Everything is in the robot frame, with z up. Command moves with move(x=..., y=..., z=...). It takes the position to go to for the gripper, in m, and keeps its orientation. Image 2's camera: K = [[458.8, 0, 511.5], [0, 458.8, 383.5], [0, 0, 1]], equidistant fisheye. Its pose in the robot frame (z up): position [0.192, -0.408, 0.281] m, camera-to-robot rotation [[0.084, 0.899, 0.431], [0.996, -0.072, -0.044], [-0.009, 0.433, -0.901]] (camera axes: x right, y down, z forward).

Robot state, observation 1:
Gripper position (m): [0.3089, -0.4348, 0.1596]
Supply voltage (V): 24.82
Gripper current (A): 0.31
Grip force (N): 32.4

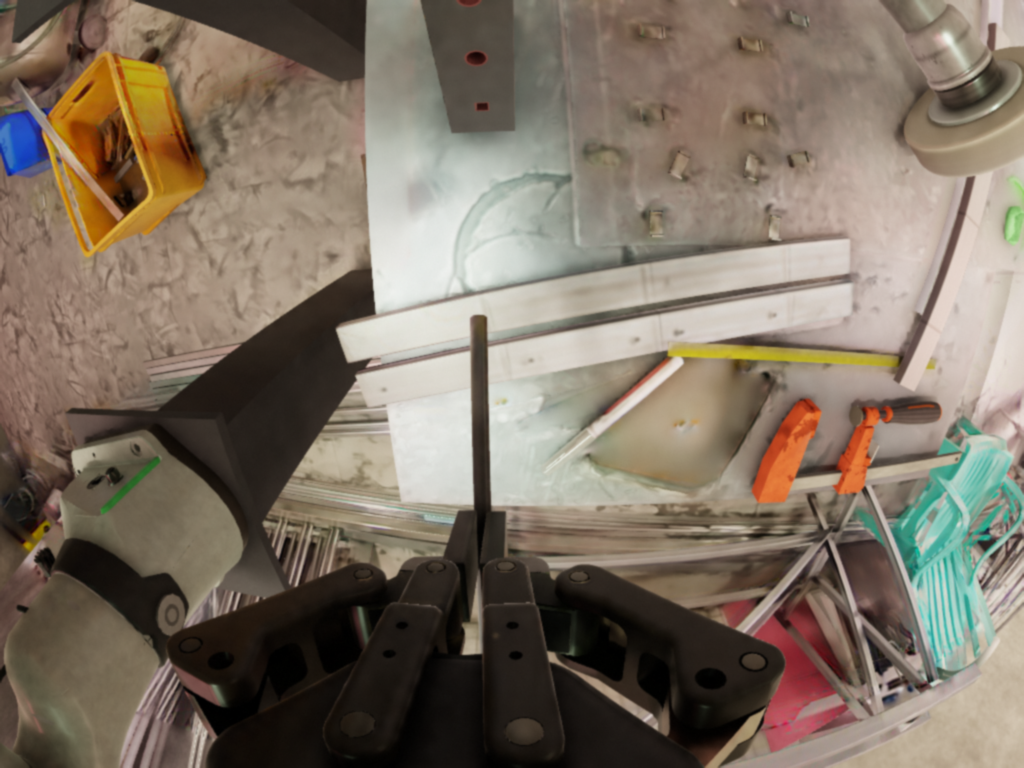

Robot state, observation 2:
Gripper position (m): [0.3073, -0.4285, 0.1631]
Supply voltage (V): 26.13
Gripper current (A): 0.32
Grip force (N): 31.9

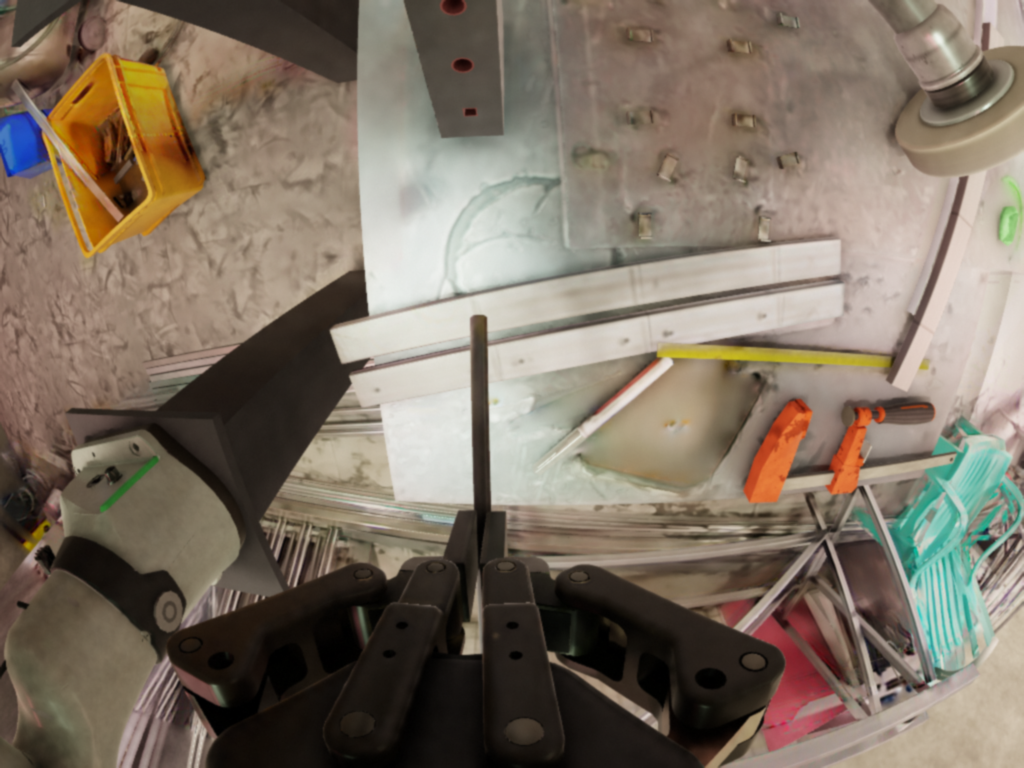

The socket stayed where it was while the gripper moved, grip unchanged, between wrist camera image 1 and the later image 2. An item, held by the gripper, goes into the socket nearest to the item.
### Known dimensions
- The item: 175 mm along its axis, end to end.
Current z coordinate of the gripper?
0.1631
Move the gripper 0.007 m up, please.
move(x=0.3073, y=-0.4285, z=0.1701)
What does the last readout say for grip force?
31.9 N
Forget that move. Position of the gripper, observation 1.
[0.3089, -0.4348, 0.1596]
